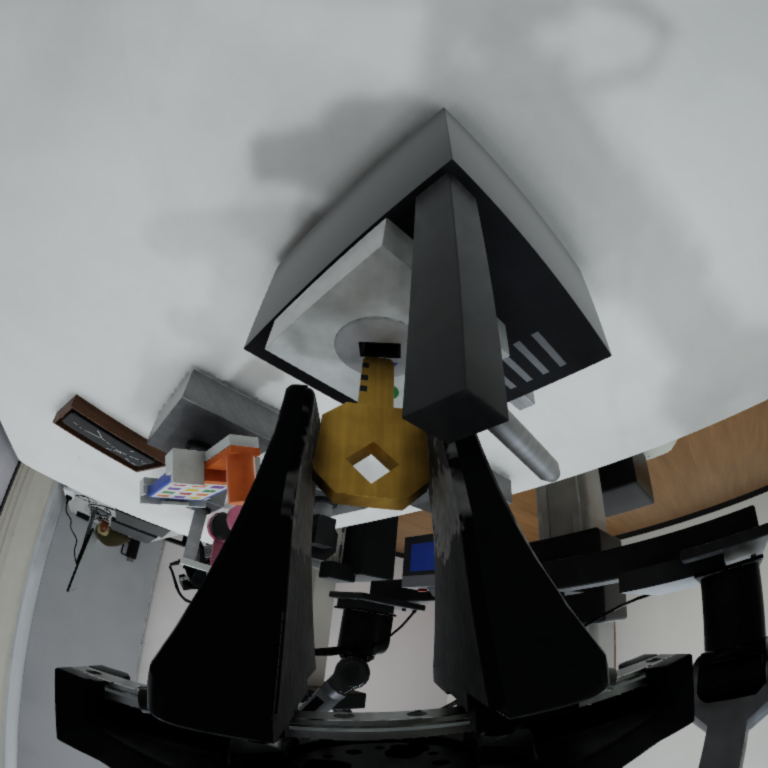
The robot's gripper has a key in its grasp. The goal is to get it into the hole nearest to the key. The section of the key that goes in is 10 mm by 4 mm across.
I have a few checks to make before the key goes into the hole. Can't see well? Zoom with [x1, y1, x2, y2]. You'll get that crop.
[300, 340, 470, 510]
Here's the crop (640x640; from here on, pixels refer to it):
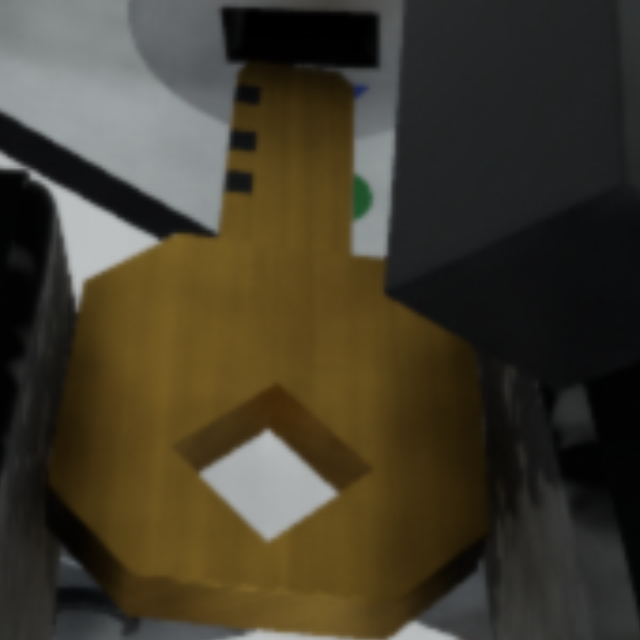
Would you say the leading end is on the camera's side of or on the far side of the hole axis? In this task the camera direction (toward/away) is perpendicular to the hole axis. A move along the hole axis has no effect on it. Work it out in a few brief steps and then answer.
Leading end at (294, 74), hole at (301, 38)
Gap along the axis ≈ 1.8 mm
Pushed straight in, it lands at (296, 58)
Its miss has a component of 20.6 px away from the camera
Scale that way ≈ 7.41 px/mm
Offset = 20.6 / 7.41 = 2.8 mm
Final answer: far side
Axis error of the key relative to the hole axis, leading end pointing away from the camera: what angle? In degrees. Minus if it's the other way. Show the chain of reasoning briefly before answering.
If it were straight, the key would be seen about 51° from end-on
It's seen about 37° from end-on
Its back end leans 51 - 37 = 14° towards the camera, so its leading end points away from the camera
Final answer: +14
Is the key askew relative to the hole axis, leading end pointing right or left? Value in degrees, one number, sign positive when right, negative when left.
-2
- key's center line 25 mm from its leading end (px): (281, 277)
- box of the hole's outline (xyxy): [228, 11, 371, 63]
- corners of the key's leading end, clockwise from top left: (244, 53), (348, 66), (343, 94), (240, 81)
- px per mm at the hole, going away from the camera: 7.5
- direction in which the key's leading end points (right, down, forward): [0.03, -0.64, 0.76]
